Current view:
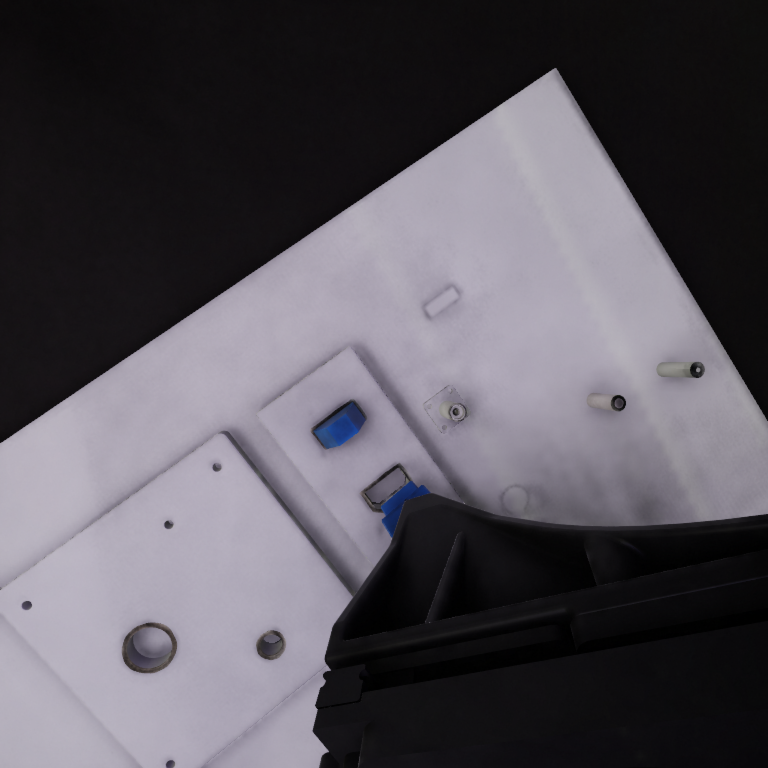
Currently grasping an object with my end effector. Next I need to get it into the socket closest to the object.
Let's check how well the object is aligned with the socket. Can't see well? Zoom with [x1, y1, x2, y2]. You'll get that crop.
[330, 430, 450, 550]
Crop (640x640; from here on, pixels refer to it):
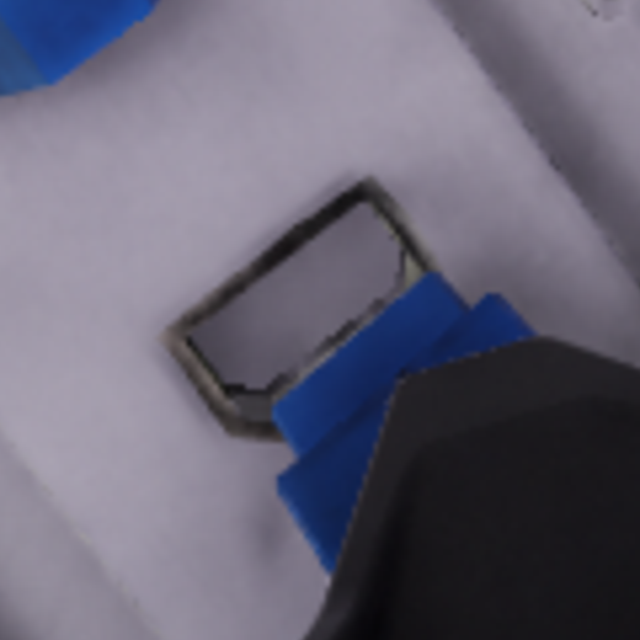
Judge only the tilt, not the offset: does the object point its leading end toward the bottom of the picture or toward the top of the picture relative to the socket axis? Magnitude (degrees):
11 degrees up
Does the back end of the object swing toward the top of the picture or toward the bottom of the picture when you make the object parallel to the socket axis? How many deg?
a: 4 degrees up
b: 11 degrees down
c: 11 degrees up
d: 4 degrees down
c
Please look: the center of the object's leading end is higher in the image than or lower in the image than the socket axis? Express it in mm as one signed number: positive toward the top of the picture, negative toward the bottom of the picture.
0
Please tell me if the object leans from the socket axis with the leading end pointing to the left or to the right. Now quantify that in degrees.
8 degrees left
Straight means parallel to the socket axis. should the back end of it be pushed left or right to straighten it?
left
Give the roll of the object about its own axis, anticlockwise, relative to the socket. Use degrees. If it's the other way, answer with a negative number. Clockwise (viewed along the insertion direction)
4
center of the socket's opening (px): [315, 320]
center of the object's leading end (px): [380, 372]
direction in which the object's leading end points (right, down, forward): [-0.30, -0.22, 0.93]
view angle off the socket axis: 18 degrees
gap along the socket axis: 18 mm
